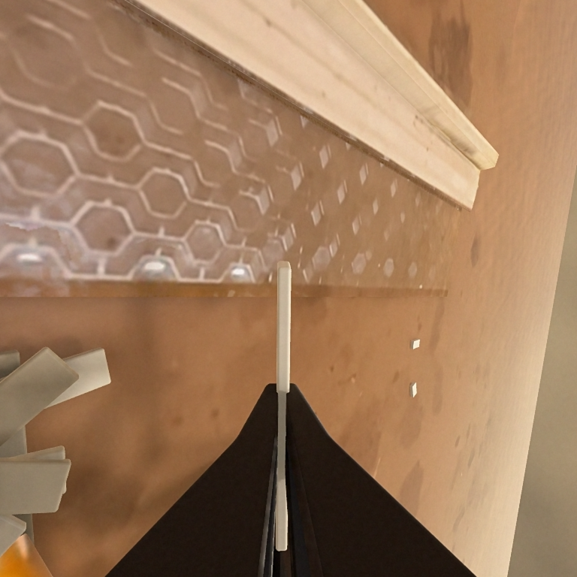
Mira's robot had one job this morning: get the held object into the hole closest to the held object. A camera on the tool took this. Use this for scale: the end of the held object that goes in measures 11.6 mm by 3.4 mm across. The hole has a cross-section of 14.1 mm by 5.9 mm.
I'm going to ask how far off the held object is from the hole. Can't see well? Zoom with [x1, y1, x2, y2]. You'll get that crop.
[170, 367, 380, 577]
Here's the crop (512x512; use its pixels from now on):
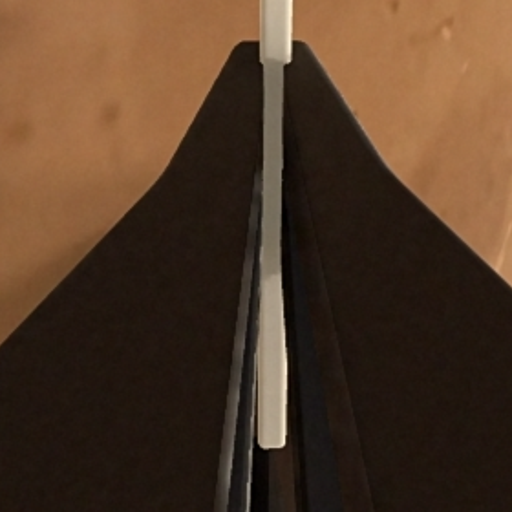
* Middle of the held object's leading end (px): [271, 410]
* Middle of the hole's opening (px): [257, 481]
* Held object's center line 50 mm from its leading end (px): [274, 55]

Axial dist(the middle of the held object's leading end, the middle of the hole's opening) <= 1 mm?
No
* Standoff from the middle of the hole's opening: 13.7 mm
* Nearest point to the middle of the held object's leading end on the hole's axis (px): [259, 392]
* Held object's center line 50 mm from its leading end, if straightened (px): [278, 46]

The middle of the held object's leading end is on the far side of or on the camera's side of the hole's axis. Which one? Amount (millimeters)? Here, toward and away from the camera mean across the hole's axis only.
Camera's side, 2.9 mm

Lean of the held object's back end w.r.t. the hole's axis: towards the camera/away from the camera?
Towards

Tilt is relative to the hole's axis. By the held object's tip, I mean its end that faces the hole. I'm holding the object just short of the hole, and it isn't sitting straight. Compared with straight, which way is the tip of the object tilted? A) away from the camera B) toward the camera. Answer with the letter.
A

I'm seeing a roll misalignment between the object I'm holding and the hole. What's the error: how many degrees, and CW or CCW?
10.3° CW

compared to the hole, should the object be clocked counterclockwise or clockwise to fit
counterclockwise

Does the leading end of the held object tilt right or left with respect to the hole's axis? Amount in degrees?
Right, 0.5 deg
